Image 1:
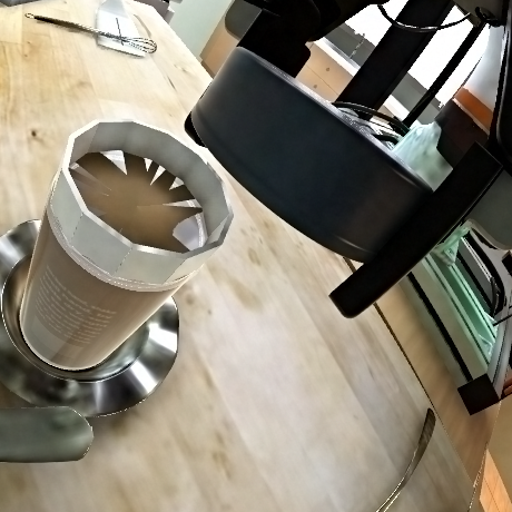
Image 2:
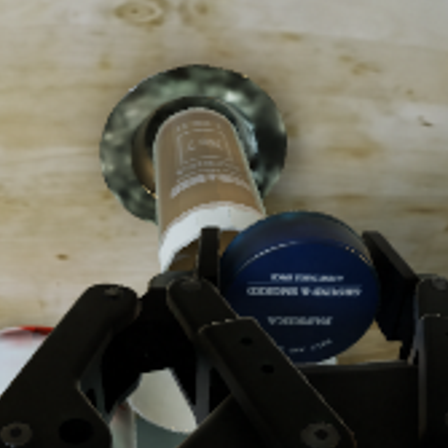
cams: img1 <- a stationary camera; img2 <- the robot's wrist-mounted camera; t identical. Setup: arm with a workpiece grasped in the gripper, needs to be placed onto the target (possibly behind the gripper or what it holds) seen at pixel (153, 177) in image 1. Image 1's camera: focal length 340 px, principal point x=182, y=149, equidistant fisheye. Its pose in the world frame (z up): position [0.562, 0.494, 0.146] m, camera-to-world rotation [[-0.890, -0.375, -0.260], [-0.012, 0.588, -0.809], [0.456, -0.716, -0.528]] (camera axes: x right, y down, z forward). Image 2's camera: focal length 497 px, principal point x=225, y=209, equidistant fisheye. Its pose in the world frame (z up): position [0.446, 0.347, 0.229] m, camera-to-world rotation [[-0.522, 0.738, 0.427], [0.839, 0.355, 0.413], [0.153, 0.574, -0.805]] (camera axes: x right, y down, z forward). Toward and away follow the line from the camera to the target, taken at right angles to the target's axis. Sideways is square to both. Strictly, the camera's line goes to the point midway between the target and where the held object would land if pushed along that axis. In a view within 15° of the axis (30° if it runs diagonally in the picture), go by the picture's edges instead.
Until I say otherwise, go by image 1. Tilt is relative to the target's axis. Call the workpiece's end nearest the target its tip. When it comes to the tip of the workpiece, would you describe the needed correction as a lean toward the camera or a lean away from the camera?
Away
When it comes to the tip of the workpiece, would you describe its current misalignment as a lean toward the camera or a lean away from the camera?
Toward
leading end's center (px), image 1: x=295, y=175
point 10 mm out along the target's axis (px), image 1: x=171, y=148
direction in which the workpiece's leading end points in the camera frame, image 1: [-0.49, 0.79, 0.36]
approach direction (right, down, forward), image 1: [-0.46, 0.72, 0.53]
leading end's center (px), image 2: x=294, y=279
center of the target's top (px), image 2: x=222, y=275
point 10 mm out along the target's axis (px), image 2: x=226, y=294
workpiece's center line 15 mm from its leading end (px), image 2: x=301, y=308
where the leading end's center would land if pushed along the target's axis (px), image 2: x=278, y=238
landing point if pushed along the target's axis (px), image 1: x=239, y=235
